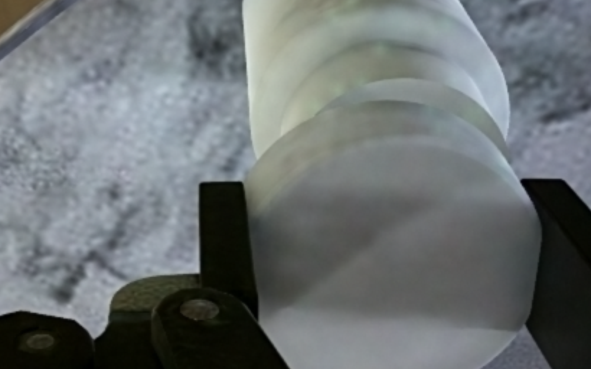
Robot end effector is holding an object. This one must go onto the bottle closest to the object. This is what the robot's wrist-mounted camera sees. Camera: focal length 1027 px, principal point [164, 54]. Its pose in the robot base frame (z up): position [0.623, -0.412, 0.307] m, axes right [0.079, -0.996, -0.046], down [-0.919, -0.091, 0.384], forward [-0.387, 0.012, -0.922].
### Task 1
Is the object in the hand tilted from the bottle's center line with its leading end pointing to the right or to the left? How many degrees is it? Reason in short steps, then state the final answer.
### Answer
Leading end at [374, 231]
10 mm back along its center line: [387, 265]
If it were straight, that would be at [384, 267]
The difference has a component of 3.9 px to the right
At about 6.64 px/mm, that's 3.9 / 6.64 = 0.6 mm
Its back end leans asin(0.6 / 10) = 3° that way, so its leading end points to the left
Final answer: left, 3°
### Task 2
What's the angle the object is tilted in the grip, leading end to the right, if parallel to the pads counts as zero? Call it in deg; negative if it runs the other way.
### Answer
-1
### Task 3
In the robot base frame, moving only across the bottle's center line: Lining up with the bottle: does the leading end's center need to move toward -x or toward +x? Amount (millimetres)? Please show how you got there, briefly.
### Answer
Move to the right ≈ 6.1 mm, along [0.39, -0.92, 0.00]
Move away from the viewer ≈ 5.6 mm, along [-0.92, -0.39, 0.00]
x: 6.1 × 0.39 + 5.6 × -0.92 = -2.8 mm
Final answer: -x, 2.8 mm
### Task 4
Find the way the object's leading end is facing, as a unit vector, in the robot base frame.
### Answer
[-0.03, 0.05, -1.00]
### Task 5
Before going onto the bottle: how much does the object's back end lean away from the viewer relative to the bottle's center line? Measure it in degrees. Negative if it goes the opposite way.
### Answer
-1
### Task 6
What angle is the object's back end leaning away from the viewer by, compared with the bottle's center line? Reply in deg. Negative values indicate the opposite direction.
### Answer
-1
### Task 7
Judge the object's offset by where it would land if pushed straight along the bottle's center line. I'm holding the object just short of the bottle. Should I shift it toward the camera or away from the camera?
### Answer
I should shift it away from the camera.
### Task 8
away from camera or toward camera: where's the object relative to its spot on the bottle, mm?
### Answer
toward camera, 5.6 mm
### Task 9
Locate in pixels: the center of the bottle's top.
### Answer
[396, 179]
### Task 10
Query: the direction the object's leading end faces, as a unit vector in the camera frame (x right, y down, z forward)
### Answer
[0.00, -0.36, 0.93]
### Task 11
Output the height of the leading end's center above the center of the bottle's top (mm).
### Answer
23.2 mm
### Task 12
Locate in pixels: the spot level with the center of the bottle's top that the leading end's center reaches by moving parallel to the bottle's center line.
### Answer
[356, 162]
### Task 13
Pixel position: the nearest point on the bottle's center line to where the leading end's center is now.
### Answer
[420, 250]
